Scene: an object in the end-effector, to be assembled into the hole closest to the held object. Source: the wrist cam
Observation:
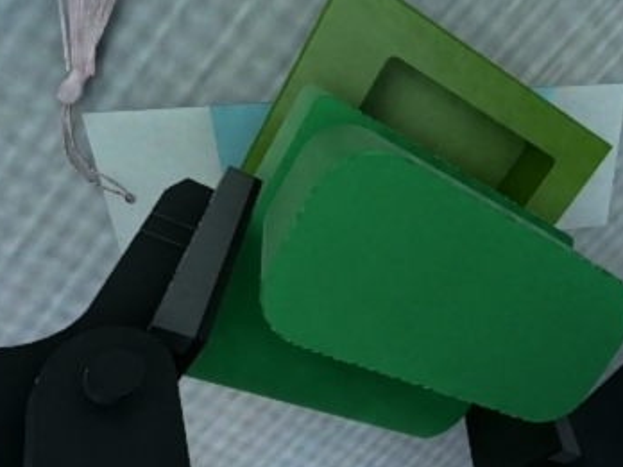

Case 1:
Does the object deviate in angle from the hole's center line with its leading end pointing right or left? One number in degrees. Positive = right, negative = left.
-7.9

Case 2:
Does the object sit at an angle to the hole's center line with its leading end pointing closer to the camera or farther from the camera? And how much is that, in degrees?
1.6° farther

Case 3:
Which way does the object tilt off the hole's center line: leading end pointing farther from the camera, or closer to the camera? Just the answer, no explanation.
farther

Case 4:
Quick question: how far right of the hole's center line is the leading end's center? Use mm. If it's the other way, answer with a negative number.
-23.6

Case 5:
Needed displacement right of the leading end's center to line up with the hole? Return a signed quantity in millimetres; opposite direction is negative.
23.6
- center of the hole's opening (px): (424, 197)
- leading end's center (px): (356, 249)
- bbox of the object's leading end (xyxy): [180, 79, 507, 378]
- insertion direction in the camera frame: [-0.16, -0.35, 0.92]
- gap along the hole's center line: 25.7 mm
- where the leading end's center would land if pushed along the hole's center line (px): (351, 210)
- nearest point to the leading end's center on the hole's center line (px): (443, 232)
